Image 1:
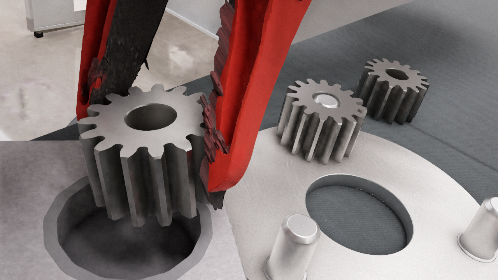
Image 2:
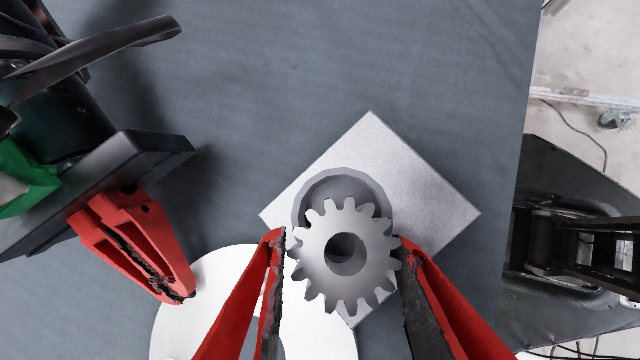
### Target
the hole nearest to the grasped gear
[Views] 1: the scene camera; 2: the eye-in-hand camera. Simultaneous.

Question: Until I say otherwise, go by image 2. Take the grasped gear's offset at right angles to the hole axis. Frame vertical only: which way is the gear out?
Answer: Toward the bottom
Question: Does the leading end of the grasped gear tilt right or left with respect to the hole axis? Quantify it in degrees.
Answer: Left, 10°
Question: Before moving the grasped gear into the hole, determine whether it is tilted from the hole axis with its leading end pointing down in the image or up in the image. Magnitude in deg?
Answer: Down, 3°
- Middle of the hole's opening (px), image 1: (131, 221)
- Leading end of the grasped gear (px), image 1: (159, 182)
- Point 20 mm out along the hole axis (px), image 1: (134, 174)
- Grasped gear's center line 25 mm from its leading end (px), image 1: (150, 118)
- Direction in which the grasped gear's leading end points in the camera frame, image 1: [-0.01, 0.82, 0.57]
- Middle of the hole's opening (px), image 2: (340, 217)
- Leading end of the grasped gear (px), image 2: (339, 246)
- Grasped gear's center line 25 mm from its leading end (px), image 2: (345, 253)
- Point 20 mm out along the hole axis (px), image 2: (336, 218)
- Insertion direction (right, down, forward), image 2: [0.16, 0.13, 0.98]
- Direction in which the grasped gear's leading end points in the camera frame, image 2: [-0.01, 0.18, 0.98]
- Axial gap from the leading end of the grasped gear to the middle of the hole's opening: 7.3 mm
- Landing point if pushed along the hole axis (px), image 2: (340, 244)
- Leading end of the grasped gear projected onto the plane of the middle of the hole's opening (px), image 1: (157, 198)
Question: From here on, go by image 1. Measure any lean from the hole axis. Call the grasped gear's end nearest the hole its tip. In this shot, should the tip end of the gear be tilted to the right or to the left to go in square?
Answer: It should be tilted to the left.
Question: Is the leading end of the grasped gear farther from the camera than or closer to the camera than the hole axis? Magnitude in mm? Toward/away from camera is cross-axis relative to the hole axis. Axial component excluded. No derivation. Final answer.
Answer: Farther, 11.0 mm
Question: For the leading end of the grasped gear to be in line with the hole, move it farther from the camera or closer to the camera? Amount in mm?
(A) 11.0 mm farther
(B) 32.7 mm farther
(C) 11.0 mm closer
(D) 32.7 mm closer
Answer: C
